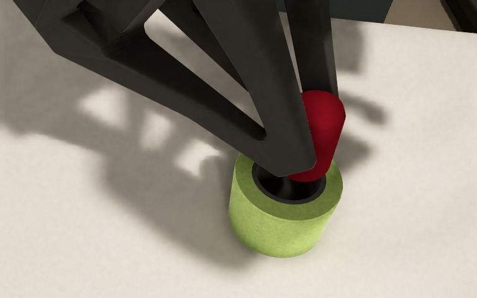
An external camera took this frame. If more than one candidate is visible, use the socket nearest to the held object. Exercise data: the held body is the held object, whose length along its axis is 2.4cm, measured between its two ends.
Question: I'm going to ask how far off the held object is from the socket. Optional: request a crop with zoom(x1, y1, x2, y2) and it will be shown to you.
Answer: zoom(210, 50, 370, 210)
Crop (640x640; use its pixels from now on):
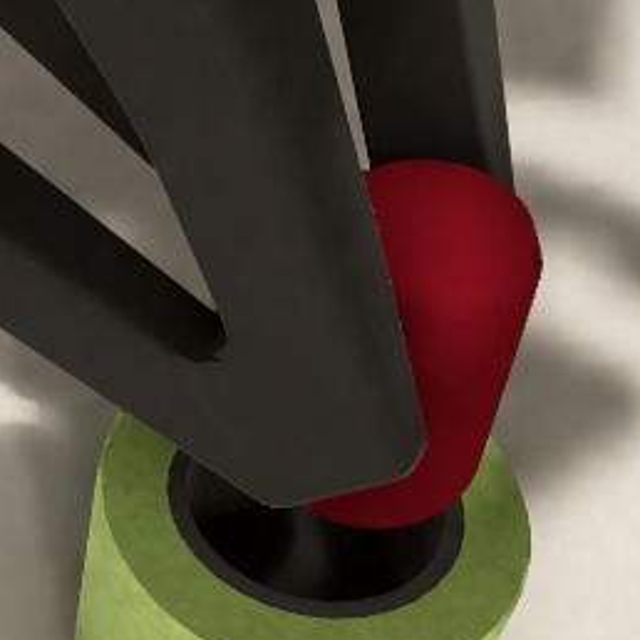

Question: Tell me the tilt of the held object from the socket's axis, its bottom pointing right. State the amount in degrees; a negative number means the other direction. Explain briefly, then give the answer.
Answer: Bottom at [365, 444]
20 mm back along its center line: [414, 266]
If it were straight, that would be at [427, 262]
The difference has a component of 11.0 px left
At about 14.34 px/mm, that's 11.0 / 14.34 = 0.8 mm
Its top leans asin(0.8 / 20) = 2° that way, so its bottom points right
Answer: 2

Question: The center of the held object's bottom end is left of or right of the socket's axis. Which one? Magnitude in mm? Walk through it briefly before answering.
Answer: Bottom at [365, 444], socket at [315, 494]
Gap along the axis ≈ 5.4 mm
Pushed straight in, it lands at [350, 486]
Its miss has a component of 30.5 px right
Scale that way ≈ 12.18 px/mm
Offset = 30.5 / 12.18 = 2.5 mm
Answer: Right, 2.5 mm

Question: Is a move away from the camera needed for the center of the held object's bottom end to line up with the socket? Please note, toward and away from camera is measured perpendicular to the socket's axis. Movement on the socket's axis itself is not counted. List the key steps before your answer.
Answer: Bottom at [365, 444], socket at [315, 494]
Gap along the axis ≈ 5.4 mm
Pushed straight in, it lands at [350, 486]
Its miss has a component of 19.0 px away from the camera
Scale that way ≈ 9.14 px/mm
Offset = 19.0 / 9.14 = 2.1 mm
Answer: No

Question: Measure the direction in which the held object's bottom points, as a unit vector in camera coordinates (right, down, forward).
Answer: [-0.05, 0.65, 0.76]

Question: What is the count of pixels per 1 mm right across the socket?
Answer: 12.2

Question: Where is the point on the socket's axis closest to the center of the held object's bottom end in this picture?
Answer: [329, 452]
